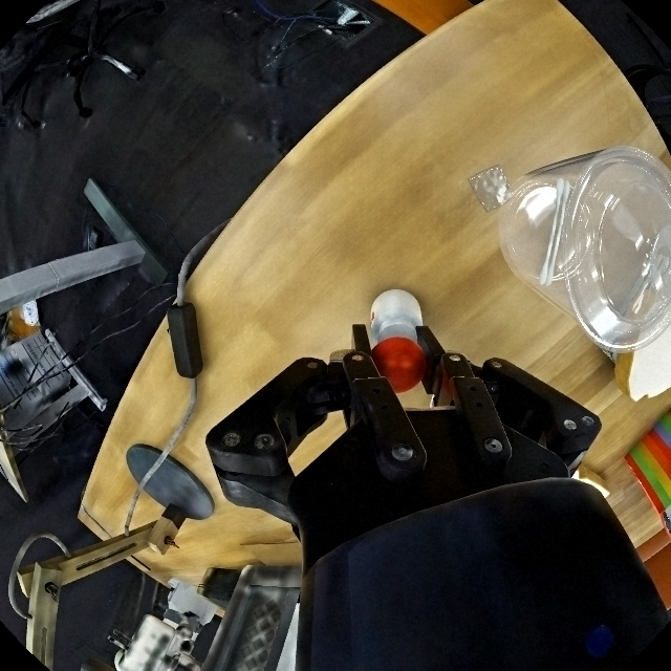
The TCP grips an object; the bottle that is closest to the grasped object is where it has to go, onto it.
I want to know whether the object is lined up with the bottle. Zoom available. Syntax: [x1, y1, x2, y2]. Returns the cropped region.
[350, 290, 460, 400]
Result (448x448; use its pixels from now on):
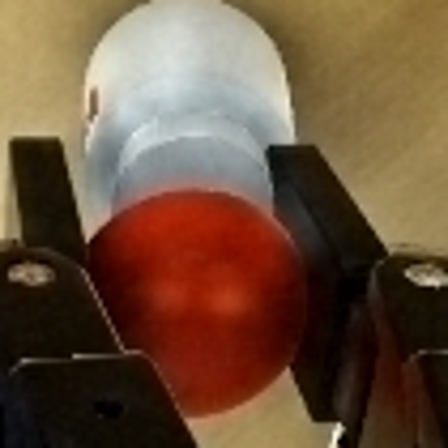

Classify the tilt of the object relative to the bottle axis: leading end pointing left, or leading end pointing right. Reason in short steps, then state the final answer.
Leading end at [184, 295]
10 mm back along its center line: [199, 337]
If it were straight, that would be at [185, 334]
The difference has a component of 13.4 px right
At about 8.52 px/mm, that's 13.4 / 8.52 = 1.6 mm
Its tail end leans asin(1.6 / 10) = 9° that way, so its leading end points left
=> Left

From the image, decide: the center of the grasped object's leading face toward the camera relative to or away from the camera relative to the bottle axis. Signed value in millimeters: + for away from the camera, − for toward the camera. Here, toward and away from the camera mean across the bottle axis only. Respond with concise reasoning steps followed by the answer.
Leading end at [184, 295], bottle at [193, 213]
Gap along the axis ≈ 13.6 mm
Pushed straight on, it lands at [183, 247]
Its miss has a component of 33.5 px away from the camera
Scale that way ≈ 6.84 px/mm
Offset = 33.5 / 6.84 = 4.9 mm
=> 4.9
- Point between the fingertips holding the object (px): [159, 203]
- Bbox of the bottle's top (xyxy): [111, 135, 275, 287]
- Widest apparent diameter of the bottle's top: 166 px
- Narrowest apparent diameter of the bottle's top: 151 px
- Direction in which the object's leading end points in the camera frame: [0.00, -0.42, 0.91]
